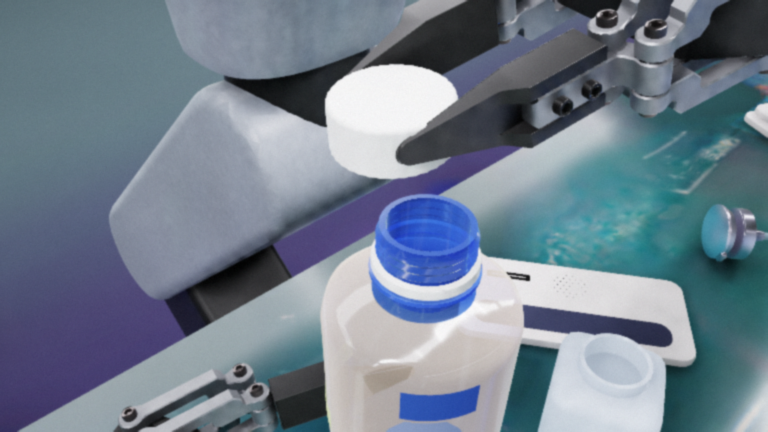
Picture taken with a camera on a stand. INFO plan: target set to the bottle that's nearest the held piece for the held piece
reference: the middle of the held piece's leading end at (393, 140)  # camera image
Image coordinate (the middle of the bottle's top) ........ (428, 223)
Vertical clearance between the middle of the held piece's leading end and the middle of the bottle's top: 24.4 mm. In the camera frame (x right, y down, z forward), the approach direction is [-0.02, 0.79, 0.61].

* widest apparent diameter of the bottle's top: 99 px
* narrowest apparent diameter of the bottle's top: 61 px
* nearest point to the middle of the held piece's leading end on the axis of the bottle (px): (433, 155)
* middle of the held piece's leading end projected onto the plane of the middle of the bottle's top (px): (390, 208)
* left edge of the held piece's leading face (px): (329, 141)
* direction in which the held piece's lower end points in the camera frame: [0.05, 0.76, 0.64]

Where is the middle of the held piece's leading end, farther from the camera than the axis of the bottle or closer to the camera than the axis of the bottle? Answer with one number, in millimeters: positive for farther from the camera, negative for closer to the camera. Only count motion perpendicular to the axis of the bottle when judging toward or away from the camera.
6.3

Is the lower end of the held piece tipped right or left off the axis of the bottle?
right

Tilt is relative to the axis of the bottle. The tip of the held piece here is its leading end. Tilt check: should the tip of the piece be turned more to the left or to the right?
left
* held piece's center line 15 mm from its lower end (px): (390, 95)
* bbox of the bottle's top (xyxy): [379, 194, 477, 255]

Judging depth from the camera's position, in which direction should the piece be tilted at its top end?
Away from the camera's position

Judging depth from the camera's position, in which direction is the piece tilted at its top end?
Toward the camera's position
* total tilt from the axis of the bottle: 5 degrees
